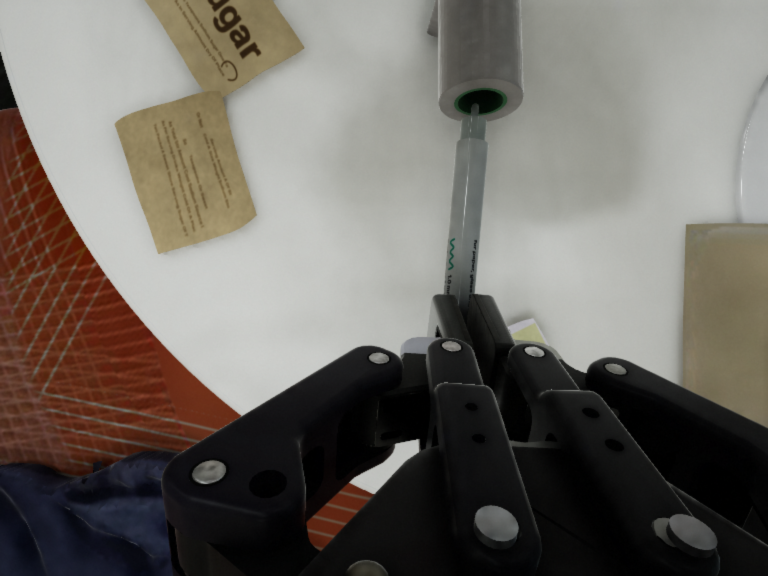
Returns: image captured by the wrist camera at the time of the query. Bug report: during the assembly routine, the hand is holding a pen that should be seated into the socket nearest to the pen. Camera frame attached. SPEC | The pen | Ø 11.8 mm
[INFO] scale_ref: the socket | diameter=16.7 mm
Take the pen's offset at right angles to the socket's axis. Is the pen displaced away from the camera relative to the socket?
No
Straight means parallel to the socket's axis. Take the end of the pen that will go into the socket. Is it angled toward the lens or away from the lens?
Toward the lens
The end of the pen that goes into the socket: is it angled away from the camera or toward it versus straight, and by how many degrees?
Toward the camera, 4°
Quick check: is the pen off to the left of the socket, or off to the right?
It's off to the left.
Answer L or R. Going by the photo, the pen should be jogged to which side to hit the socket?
R
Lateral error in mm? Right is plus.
-1.7 mm
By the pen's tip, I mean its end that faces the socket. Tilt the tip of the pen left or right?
Left
